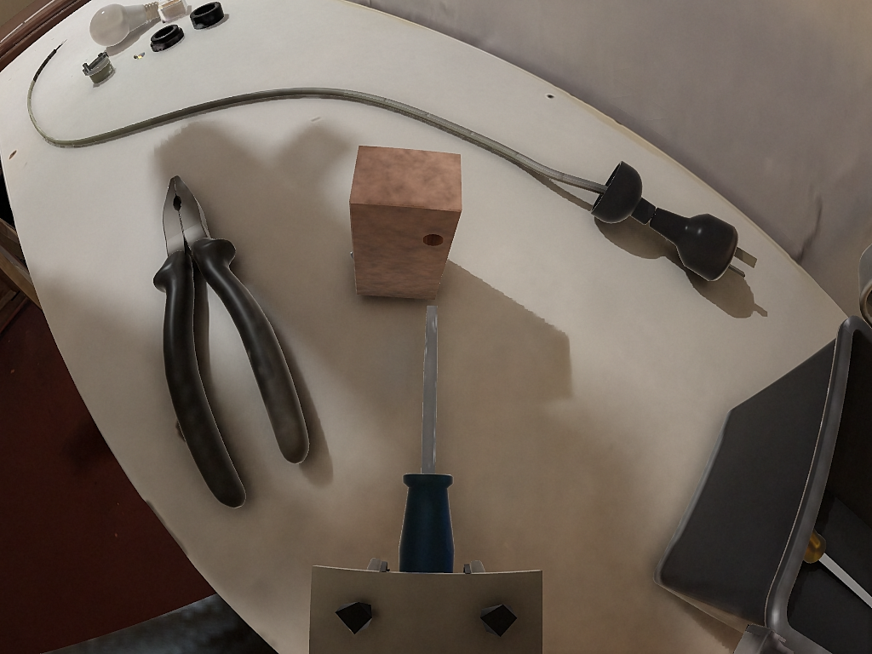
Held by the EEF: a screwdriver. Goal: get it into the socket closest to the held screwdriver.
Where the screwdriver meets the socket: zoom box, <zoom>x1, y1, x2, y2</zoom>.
<zoom>360, 230, 550, 420</zoom>
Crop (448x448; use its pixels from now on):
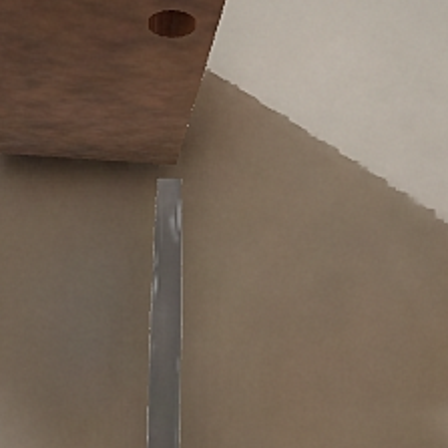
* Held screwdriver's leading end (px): [169, 179]
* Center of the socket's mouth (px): [172, 24]
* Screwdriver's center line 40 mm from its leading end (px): [163, 413]
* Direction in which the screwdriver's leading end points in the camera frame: [0.02, -0.93, 0.36]
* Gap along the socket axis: 27.5 mm
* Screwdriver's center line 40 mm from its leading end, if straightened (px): [164, 412]
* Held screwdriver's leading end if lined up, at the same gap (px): [168, 163]
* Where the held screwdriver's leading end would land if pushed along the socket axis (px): [172, 42]
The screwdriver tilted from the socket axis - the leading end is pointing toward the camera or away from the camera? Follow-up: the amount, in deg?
Toward, 1°
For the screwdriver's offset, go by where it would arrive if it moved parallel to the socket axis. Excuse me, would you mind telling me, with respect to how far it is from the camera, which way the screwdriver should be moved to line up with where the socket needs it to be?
Nearer the camera
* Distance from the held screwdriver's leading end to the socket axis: 6.0 mm
